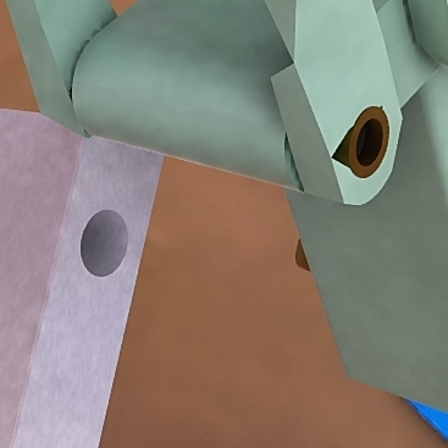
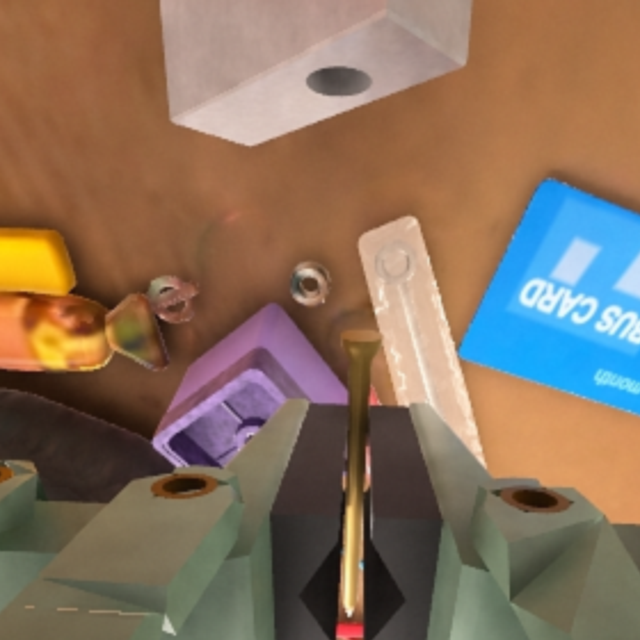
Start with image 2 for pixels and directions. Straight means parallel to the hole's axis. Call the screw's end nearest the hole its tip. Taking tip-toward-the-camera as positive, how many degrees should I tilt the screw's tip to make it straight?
-15.7 degrees
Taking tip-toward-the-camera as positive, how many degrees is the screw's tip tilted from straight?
15.7 degrees
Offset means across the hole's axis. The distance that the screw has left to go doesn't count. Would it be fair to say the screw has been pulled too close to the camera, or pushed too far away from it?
pulled
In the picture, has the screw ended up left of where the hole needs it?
No
